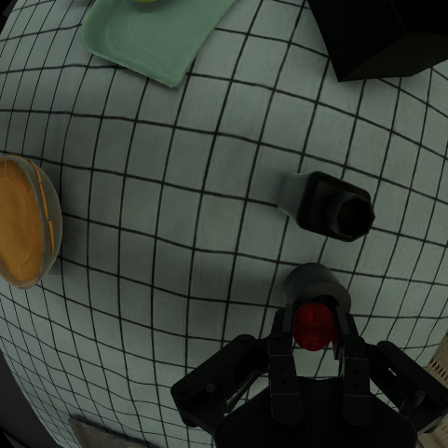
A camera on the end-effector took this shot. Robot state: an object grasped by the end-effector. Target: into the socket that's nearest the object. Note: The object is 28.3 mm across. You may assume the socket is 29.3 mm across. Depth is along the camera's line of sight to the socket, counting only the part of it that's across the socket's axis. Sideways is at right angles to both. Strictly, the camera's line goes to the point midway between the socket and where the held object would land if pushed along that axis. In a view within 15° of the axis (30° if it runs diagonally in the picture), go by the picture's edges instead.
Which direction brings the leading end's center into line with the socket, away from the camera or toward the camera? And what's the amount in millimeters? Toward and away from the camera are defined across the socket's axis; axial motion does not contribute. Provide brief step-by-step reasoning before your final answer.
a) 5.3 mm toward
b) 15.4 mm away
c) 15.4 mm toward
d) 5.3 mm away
Leading end at [312, 317], socket at [322, 310]
Gap along the axis ≈ 9.9 mm
Pushed straight in, it lands at [309, 310]
Its miss has a component of 5.3 px toward the camera
Scale that way ≈ 1.0 px/mm
Offset = 5.3 / 1.0 = 5.3 mm
Answer: d

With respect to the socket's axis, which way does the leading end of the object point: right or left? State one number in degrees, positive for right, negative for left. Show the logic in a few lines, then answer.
Leading end at [312, 317]
30 mm back along its center line: [313, 344]
If it were straight, that would be at [324, 341]
The difference has a component of 10.9 px left
At about 1.53 px/mm, that's 10.9 / 1.53 = 7.1 mm
Its back end leans asin(7.1 / 30) = 14° that way, so its leading end points right
Answer: 14

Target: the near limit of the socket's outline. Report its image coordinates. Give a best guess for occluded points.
[315, 296]

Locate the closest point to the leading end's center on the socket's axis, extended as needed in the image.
[325, 317]
